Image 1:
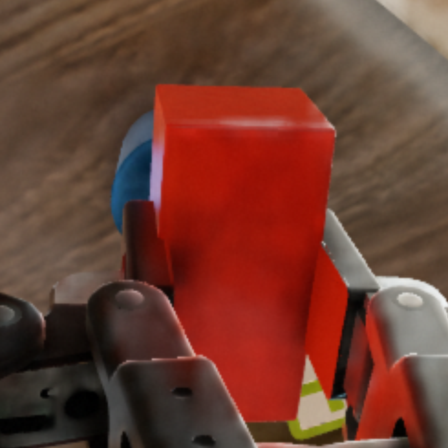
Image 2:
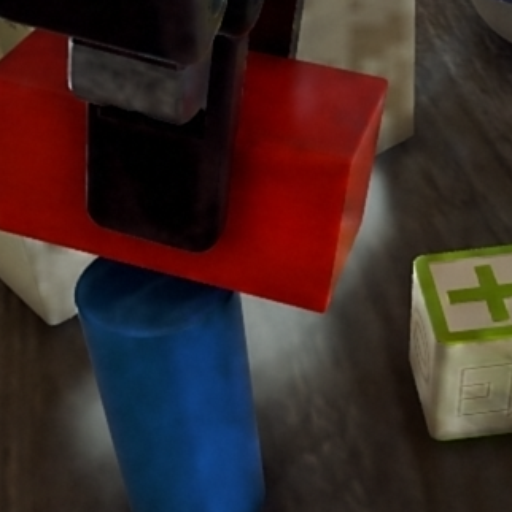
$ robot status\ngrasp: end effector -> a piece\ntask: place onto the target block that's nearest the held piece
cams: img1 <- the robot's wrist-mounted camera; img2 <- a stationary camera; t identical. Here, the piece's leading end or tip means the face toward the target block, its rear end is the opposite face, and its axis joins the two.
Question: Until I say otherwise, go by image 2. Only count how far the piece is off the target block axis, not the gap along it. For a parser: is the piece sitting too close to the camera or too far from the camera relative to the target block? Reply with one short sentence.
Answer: It is too far from the camera.
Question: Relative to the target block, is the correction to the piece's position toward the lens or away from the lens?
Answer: Toward the lens
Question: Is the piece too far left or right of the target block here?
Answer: right
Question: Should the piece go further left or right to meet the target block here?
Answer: left
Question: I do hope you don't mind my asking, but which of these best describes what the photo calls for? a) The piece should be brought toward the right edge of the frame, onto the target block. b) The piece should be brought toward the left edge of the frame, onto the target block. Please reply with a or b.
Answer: b
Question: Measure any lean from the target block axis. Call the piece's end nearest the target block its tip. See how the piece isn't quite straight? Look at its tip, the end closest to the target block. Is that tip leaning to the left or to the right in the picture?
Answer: Left
